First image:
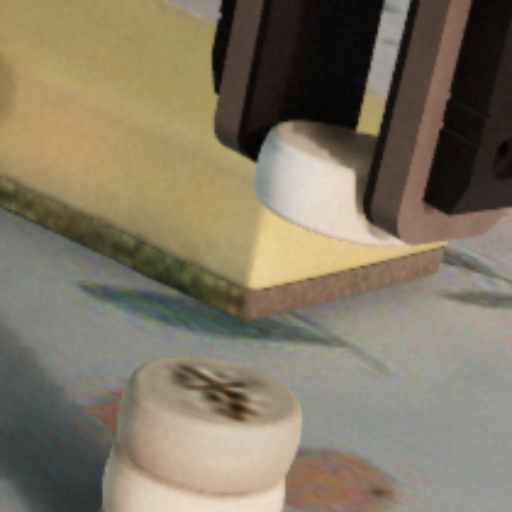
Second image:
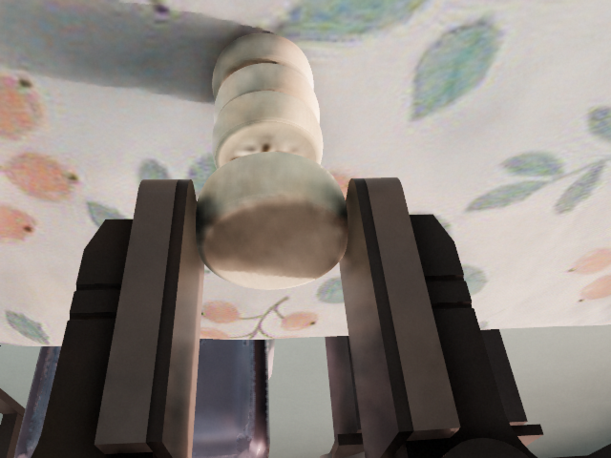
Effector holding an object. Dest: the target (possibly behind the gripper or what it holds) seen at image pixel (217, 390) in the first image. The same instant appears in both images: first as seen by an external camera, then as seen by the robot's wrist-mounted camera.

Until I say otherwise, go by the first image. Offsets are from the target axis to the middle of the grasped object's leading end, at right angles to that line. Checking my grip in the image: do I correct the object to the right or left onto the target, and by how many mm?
Left, 11 mm
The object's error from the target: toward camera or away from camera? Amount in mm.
Away from camera, 12 mm.
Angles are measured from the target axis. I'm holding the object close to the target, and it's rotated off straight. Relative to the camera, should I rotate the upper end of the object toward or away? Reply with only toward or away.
toward
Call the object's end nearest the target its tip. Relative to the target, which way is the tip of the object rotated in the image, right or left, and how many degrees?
Left, 3.2 degrees
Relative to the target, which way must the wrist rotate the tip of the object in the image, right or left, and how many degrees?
Right, 3.2 degrees
